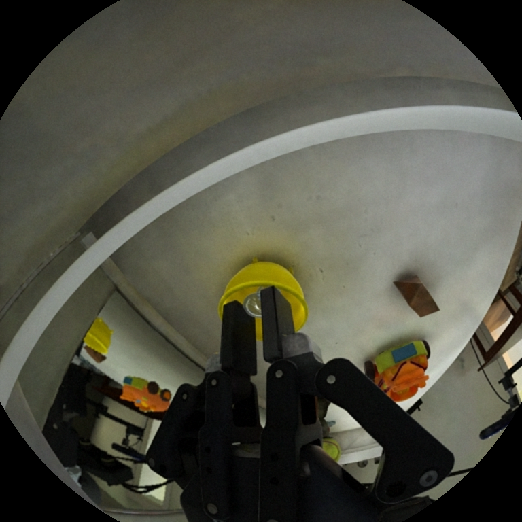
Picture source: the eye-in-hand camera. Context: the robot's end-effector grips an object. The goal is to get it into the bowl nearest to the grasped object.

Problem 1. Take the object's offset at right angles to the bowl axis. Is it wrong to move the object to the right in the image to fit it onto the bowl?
No
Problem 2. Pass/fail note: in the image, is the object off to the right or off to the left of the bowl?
Off to the left
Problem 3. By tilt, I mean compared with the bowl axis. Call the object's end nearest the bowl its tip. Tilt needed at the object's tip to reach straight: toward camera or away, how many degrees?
Away, 7°
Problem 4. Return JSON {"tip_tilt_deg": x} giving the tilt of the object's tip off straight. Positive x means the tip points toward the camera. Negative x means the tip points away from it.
{"tip_tilt_deg": 7}
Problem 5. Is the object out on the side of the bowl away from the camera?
No
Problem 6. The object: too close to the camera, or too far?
Too close
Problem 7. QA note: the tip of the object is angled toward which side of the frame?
Left
